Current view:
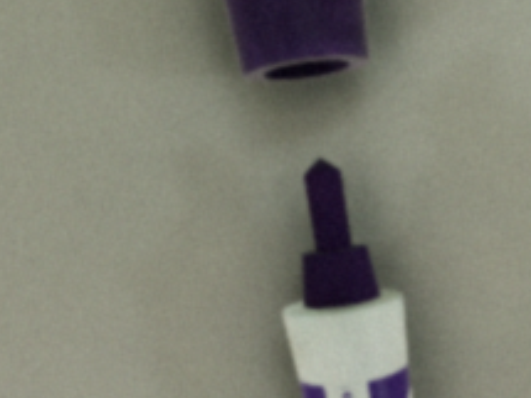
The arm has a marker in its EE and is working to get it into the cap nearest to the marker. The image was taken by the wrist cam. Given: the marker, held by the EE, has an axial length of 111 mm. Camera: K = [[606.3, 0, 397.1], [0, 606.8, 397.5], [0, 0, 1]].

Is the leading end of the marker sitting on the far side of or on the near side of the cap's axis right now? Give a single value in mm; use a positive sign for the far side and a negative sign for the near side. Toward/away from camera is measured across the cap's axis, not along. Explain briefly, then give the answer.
Leading end at (319, 156), cap at (307, 70)
Gap along the axis ≈ 10.5 mm
Pushed straight in, it lands at (304, 67)
Its miss has a component of 3.3 px to the near side
Scale that way ≈ 1.41 px/mm
Offset = 3.3 / 1.41 = 2.3 mm
So: -2.3
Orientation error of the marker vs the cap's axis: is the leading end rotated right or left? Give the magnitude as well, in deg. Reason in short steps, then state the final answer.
Leading end at (319, 156)
30 mm back along its center line: (354, 374)
If it were straight, that would be at (356, 372)
The difference has a component of 2.5 px left
At about 6.79 px/mm, that's 2.5 / 6.79 = 0.4 mm
Its rear end leans asin(0.4 / 30) = 1° that way, so its leading end points right
So: Right, 1°
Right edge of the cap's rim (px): (350, 64)
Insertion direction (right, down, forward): [-0.14, -0.93, -0.34]
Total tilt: 2°
